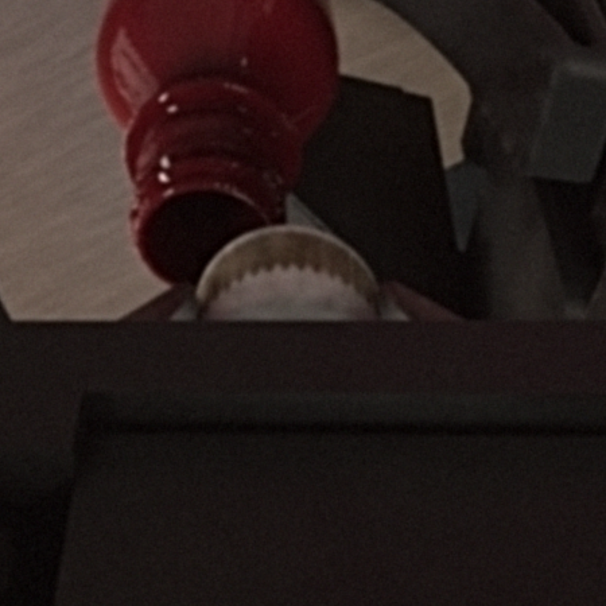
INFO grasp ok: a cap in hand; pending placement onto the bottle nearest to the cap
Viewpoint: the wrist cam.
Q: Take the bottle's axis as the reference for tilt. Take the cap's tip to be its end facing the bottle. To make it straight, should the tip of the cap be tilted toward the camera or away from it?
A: The tip should be tilted 12° toward the camera.
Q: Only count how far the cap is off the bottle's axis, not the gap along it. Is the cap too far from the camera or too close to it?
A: Too far from the camera, by 7.2 mm.
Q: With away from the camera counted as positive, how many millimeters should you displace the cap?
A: -7.2 mm
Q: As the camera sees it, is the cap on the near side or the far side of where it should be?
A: the far side
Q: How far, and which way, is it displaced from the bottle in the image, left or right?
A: 13.4 mm right
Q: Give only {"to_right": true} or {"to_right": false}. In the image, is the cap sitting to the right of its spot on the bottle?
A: {"to_right": true}
